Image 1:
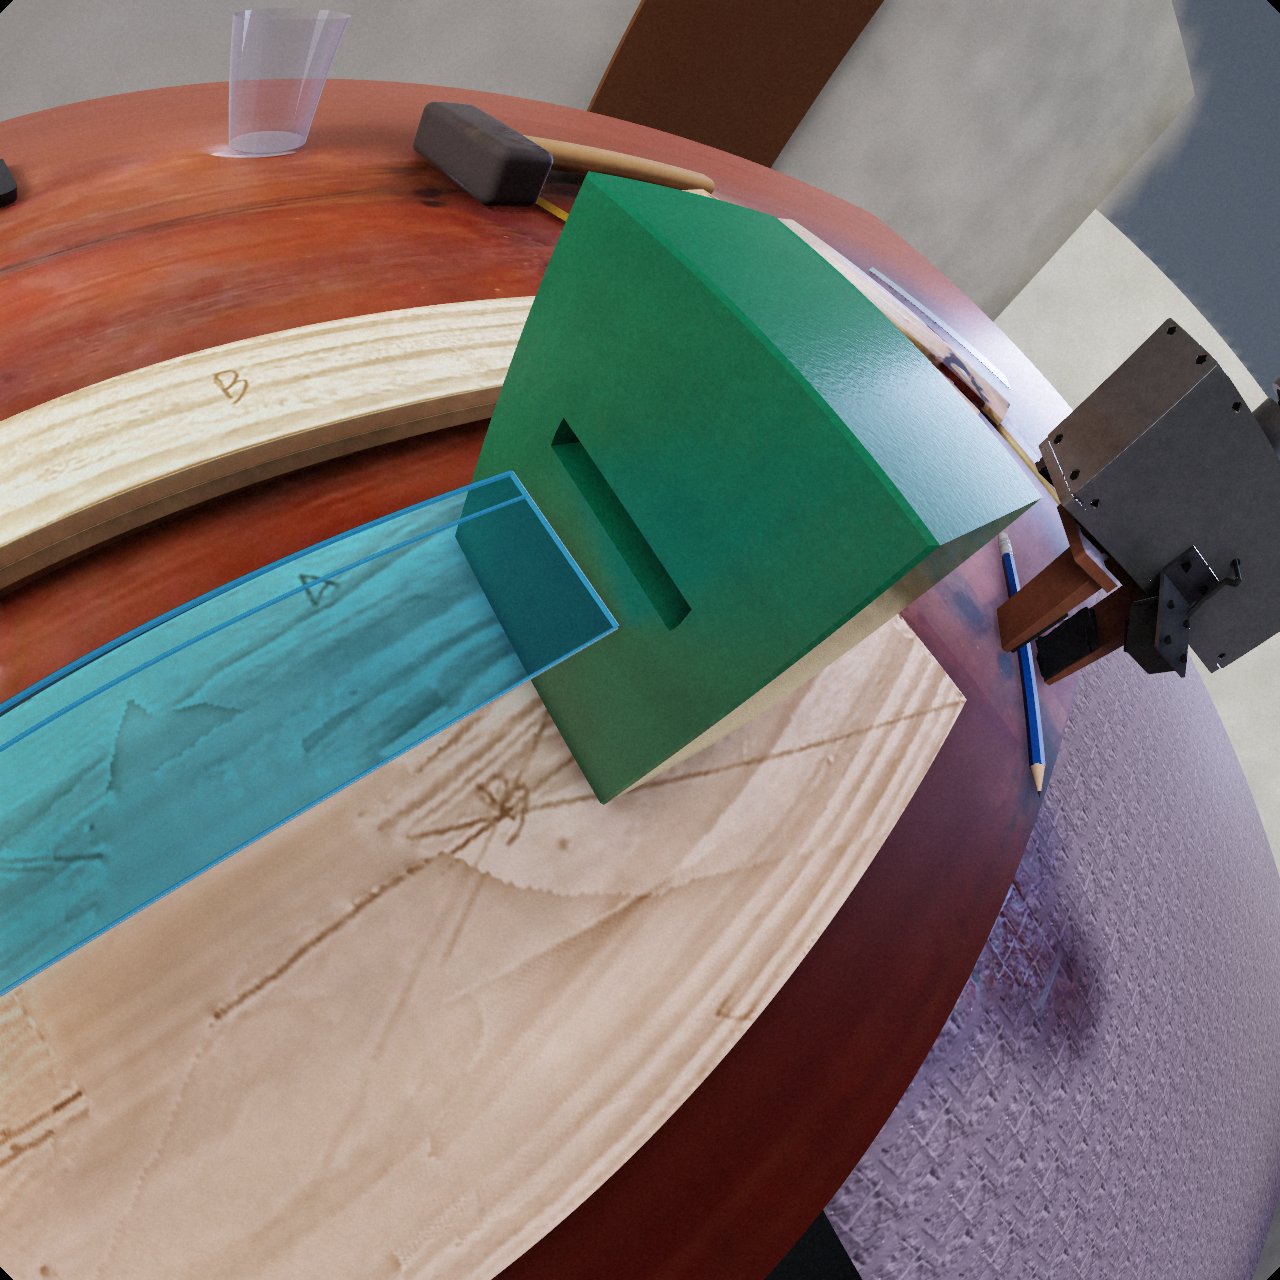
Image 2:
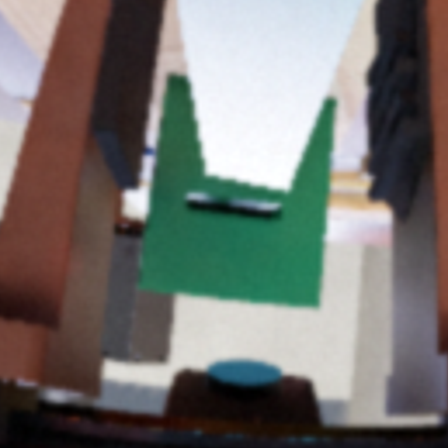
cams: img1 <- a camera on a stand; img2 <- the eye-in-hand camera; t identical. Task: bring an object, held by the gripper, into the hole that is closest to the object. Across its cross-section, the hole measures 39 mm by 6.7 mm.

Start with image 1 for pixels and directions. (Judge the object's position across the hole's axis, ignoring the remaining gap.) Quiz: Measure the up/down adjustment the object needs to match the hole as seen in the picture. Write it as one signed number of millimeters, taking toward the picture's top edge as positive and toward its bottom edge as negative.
+2 mm
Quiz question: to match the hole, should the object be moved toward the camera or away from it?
Toward it
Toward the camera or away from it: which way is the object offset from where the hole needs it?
Away
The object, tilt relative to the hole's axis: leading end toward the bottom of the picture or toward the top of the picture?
up
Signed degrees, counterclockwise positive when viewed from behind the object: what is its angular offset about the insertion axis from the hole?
-5.9
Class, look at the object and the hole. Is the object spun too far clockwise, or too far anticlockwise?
clockwise
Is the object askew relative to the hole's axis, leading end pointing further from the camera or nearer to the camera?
further
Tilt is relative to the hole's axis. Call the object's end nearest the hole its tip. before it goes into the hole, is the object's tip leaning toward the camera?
no
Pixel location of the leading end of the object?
(564, 545)
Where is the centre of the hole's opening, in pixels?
(613, 518)
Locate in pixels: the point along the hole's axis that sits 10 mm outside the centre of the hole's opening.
(559, 531)
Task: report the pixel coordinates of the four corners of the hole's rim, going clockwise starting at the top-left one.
(562, 416), (692, 610), (670, 633), (550, 444)
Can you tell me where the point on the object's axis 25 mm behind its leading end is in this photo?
(434, 604)
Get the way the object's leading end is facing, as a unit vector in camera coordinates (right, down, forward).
[0.69, -0.42, 0.59]
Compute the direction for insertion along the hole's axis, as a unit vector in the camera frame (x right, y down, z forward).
[0.76, -0.30, 0.58]
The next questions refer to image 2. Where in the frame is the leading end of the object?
(247, 181)
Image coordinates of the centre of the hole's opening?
(234, 206)
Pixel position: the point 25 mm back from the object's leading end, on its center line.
(248, 169)
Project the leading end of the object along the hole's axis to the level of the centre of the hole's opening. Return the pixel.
(246, 182)
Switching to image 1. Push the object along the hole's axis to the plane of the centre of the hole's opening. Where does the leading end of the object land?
(577, 541)
